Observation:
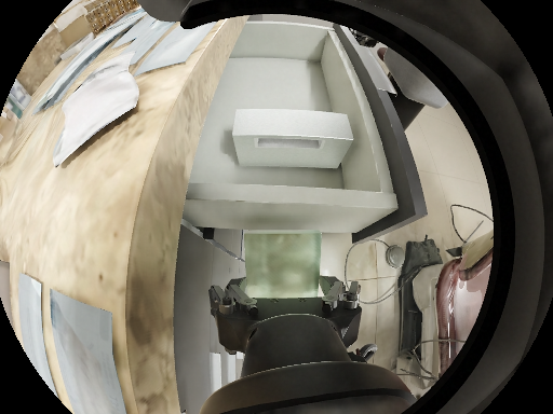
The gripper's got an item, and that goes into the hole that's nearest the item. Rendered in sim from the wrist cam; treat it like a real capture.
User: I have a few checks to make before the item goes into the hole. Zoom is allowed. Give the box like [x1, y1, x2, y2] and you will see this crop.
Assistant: [140, 90, 360, 310]
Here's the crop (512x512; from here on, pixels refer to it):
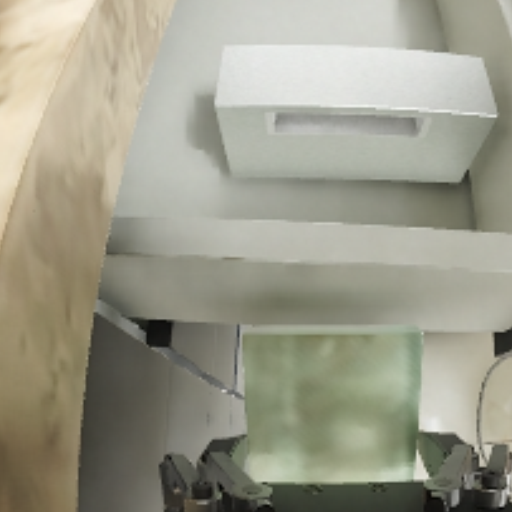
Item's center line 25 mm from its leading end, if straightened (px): x=333, y=384
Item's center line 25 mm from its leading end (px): x=332, y=381
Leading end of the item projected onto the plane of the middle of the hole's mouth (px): x=328, y=124
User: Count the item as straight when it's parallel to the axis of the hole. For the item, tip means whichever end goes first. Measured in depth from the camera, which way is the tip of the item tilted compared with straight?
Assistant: Toward the camera
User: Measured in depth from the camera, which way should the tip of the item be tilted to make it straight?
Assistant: Away from the camera
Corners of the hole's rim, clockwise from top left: x=273, y=113, x=425, y=117, x=418, y=136, x=274, y=132
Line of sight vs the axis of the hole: 52°
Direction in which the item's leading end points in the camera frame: [-0.01, -0.99, -0.11]
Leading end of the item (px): x=332, y=329
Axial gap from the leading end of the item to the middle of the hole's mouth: 114.0 mm
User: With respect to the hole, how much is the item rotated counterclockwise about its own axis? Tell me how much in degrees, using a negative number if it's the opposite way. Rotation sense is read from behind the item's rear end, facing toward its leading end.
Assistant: 3
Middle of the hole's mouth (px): x=348, y=124
